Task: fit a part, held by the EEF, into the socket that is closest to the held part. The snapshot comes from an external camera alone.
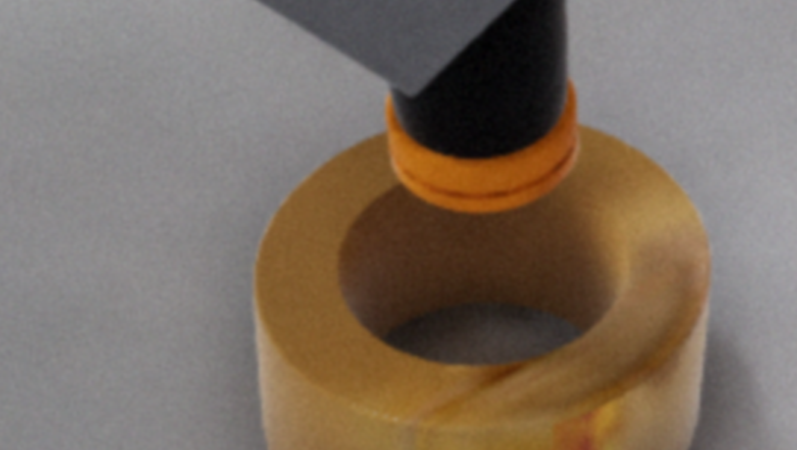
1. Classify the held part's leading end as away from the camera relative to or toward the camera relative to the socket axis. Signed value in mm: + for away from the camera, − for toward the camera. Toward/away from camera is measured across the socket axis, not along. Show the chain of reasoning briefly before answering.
Bottom at (484, 148), socket at (482, 260)
Gap along the axis ≈ 14.1 mm
Pushed straight in, it lands at (485, 255)
Its miss has a component of 5.5 px away from the camera
Scale that way ≈ 7.31 px/mm
Offset = 5.5 / 7.31 = 0.8 mm
Answer: +0.8
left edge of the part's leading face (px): (390, 153)
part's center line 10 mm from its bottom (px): (477, 69)
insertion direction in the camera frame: [-0.02, 0.70, 0.72]
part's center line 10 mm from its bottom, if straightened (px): (484, 67)
